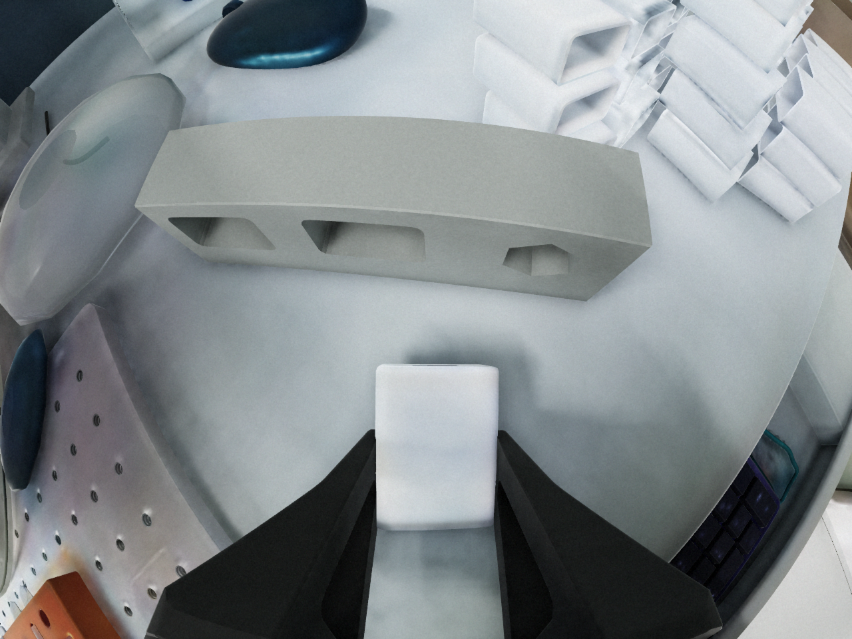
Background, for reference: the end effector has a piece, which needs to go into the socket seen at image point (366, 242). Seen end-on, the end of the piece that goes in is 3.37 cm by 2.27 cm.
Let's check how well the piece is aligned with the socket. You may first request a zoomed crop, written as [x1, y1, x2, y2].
[230, 170, 680, 620]
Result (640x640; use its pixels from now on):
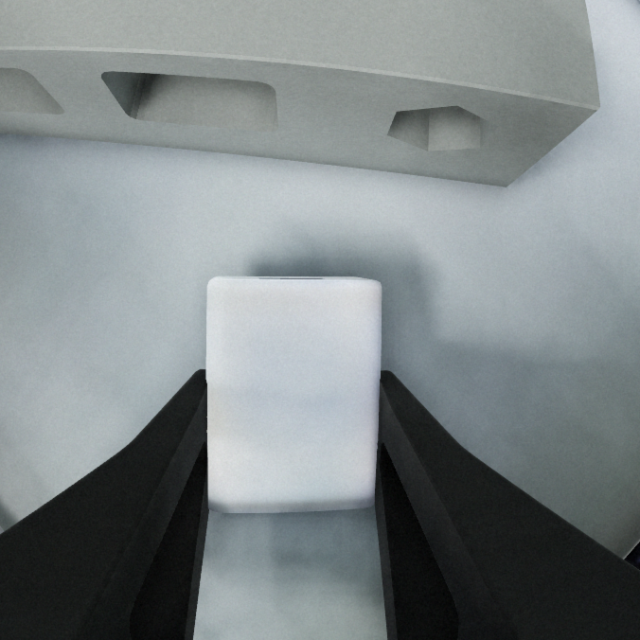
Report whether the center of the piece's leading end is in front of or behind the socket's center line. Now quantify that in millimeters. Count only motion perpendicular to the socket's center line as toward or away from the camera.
5.5 mm behind
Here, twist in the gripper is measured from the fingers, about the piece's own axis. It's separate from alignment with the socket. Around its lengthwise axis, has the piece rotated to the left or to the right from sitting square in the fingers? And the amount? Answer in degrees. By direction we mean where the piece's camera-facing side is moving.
6° right
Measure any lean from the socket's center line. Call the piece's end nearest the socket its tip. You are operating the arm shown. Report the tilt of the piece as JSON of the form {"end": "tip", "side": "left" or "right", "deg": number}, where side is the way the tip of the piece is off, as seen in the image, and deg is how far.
{"end": "tip", "side": "left", "deg": 8}
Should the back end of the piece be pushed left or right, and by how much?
Left, 8°
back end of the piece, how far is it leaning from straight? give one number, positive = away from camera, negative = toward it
+9°
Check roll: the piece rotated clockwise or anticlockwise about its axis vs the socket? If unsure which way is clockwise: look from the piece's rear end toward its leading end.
Clockwise
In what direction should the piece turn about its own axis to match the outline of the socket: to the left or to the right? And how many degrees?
7° left
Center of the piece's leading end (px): (291,278)
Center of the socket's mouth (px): (193,102)
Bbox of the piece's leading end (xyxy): [206, 275, 385, 280]
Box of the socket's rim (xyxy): [96, 70, 279, 133]
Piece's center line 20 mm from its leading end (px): (290,375)
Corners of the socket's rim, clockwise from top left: (96,70), (275,83), (279,133), (130,119)
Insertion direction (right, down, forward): [0.13, -0.96, 0.24]
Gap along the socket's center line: 32.2 mm
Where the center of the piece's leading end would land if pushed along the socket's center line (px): (309,131)
